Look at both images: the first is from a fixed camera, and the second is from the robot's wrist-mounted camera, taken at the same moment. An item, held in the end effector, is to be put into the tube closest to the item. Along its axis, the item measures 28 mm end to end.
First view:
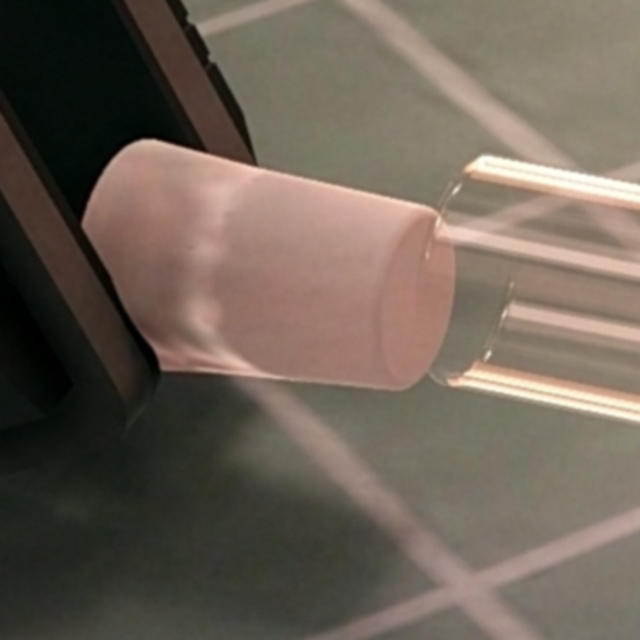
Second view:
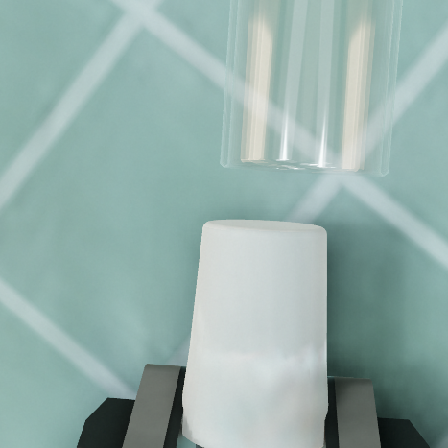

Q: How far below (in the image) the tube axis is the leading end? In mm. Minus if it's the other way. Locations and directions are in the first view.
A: 3.4

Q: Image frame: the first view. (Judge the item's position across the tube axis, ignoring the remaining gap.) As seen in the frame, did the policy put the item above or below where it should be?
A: Below

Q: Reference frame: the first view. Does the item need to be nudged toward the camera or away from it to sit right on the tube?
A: Toward it

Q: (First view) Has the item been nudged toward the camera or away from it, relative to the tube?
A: Away from it

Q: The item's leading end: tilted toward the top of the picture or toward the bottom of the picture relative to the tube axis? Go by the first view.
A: Up

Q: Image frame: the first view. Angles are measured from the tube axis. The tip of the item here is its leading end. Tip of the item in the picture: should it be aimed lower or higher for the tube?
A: lower

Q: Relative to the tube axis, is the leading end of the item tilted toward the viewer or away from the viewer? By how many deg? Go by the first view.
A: Toward, 1°
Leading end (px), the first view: (418, 299)
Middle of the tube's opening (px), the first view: (465, 268)
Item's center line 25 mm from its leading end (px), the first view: (157, 257)
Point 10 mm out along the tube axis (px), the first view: (358, 247)
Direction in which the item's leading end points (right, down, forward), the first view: [0.93, 0.14, -0.33]
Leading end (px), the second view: (264, 224)
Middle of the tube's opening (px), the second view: (302, 170)
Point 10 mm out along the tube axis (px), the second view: (296, 253)
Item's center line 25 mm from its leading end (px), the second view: (254, 411)
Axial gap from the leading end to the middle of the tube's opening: 7.0 mm
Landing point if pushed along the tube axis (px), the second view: (268, 169)
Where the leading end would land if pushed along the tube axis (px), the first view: (492, 314)

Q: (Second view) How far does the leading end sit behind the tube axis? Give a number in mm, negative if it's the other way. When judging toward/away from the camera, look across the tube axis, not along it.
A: 7.2

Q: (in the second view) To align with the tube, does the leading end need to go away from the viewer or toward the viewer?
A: Toward
